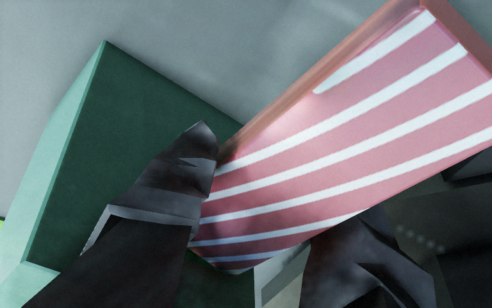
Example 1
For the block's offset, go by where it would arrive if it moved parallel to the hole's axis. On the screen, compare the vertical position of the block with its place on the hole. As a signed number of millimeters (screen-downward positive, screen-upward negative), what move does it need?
-2 mm
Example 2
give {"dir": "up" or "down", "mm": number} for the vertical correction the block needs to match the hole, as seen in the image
{"dir": "up", "mm": 2}
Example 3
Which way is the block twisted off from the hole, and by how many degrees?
Clockwise, 15.5°
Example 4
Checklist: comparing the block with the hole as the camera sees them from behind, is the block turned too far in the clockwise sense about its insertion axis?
Yes
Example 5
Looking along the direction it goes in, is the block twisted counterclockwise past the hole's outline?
No.
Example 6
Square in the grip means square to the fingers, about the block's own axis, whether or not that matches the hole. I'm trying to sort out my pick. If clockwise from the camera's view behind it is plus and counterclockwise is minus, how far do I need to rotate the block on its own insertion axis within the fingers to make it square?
-11.0°
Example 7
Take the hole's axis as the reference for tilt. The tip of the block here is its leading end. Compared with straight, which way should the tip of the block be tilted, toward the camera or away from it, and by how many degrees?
Toward the camera, 8.4°
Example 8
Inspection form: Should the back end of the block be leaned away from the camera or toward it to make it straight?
The back end should be leaned 8.4° away from the camera.
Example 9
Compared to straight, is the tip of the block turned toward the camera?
No
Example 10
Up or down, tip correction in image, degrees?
Down 1.8°
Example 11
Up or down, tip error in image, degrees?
Up 1.8°
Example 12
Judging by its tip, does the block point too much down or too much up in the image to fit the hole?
up
